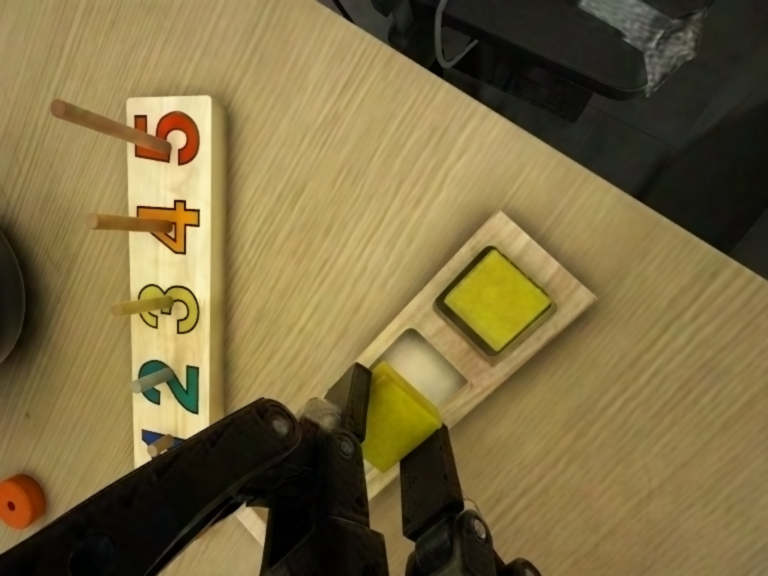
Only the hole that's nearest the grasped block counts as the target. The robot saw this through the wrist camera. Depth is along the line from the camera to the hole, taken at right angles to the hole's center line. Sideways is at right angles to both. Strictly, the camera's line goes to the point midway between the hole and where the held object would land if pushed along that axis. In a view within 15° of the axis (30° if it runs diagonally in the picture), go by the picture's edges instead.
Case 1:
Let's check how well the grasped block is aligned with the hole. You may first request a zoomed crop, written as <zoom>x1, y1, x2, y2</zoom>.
<zoom>260, 270, 530, 540</zoom>
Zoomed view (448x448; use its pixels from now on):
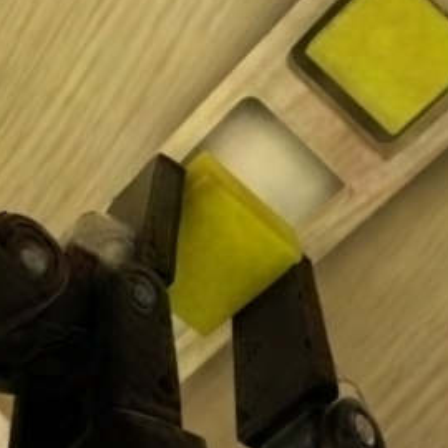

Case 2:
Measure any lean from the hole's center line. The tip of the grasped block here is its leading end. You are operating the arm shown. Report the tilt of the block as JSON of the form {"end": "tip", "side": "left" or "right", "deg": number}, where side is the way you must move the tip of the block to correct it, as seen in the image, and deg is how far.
{"end": "tip", "side": "right", "deg": 19}

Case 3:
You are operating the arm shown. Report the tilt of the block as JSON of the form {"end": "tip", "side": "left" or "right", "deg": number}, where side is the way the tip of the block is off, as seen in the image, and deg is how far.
{"end": "tip", "side": "left", "deg": 19}

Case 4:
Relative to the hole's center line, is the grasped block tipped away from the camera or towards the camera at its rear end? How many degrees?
Away, 4°

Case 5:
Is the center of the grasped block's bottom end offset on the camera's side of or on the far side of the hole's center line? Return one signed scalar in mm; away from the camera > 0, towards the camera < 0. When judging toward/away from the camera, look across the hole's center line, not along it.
3.7

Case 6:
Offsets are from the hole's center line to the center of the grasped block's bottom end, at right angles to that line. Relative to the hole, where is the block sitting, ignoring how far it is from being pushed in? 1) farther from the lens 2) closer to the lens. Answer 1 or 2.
1

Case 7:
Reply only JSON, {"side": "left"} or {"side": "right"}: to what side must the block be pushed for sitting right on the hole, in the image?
{"side": "right"}

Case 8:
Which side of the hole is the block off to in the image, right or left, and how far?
Left, 6.3 mm

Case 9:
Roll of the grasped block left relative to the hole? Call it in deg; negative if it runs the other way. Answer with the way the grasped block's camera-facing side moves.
-4

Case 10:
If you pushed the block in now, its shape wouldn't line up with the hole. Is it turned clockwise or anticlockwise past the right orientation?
It's turned clockwise past it.

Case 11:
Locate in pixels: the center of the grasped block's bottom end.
(203, 230)

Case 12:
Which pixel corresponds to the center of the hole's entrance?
(254, 187)

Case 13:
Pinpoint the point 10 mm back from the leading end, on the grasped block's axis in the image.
(205, 259)

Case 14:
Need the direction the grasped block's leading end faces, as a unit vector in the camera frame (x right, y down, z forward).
[-0.04, -0.31, 0.95]

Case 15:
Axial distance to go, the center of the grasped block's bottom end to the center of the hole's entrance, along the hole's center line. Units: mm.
28.7 mm

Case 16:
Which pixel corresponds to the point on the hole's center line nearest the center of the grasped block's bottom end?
(233, 231)

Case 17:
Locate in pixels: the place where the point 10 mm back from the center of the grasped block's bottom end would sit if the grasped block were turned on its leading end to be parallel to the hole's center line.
(192, 250)

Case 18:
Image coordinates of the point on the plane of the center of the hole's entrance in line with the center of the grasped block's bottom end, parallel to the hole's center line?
(228, 186)
